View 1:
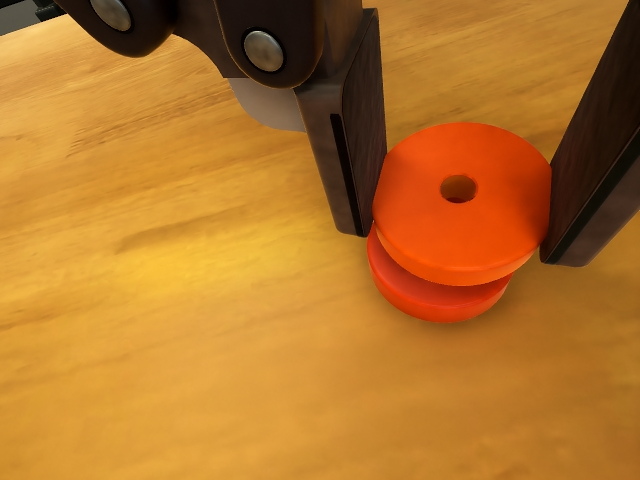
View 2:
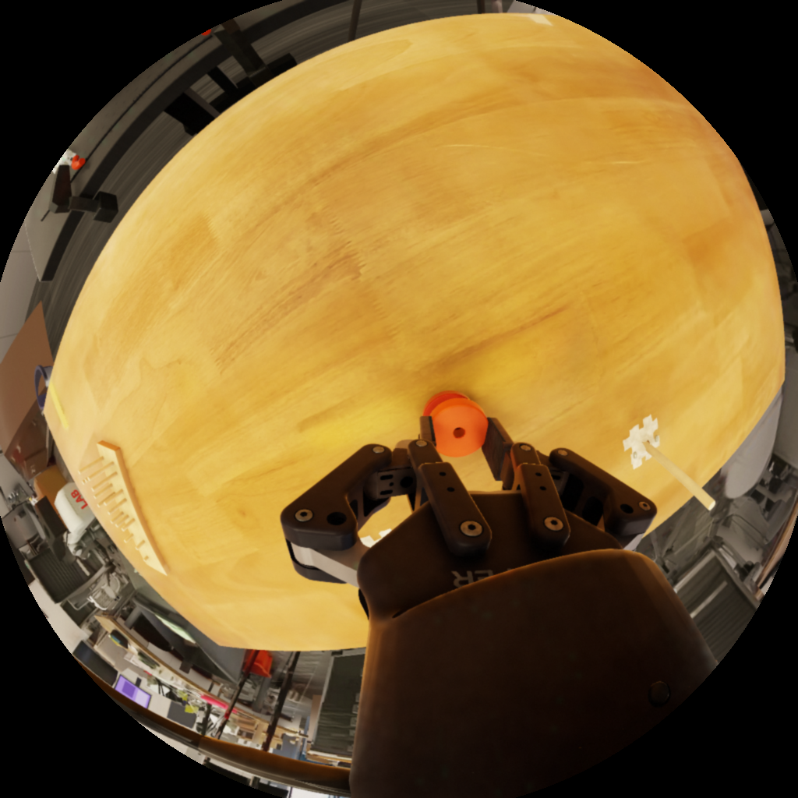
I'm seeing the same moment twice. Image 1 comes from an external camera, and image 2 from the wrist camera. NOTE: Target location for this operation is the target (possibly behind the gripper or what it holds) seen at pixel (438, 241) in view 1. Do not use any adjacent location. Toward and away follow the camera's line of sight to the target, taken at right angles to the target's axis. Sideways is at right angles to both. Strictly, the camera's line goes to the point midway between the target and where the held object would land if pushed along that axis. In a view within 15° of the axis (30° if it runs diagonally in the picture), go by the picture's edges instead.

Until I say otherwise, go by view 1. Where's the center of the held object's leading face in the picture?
(453, 211)
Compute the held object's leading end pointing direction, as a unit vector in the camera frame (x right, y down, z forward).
[0.24, 0.43, 0.87]
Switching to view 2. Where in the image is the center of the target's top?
(450, 421)
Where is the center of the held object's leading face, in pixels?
(456, 424)
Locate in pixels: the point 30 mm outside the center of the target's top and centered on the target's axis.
(457, 440)
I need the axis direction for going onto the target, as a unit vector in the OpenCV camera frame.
[0.05, -0.27, 0.96]
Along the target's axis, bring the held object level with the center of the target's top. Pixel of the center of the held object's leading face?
(454, 418)
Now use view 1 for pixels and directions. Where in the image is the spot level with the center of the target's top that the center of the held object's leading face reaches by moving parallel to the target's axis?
(449, 237)
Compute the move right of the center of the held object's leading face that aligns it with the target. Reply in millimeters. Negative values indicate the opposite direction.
-2.4
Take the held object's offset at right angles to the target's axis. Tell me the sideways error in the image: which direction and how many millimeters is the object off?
Right, 2.4 mm
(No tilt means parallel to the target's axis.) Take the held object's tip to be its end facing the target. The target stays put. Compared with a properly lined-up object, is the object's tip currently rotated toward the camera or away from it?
The tip is rotated 9.1° away from the camera.
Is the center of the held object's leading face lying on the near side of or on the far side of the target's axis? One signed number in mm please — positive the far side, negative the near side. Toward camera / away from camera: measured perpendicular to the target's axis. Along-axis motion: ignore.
1.8
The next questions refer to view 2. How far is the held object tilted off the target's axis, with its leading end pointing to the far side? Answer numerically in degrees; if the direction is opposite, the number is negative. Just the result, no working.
-8.4
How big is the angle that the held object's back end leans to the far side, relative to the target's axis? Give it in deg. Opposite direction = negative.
8.4
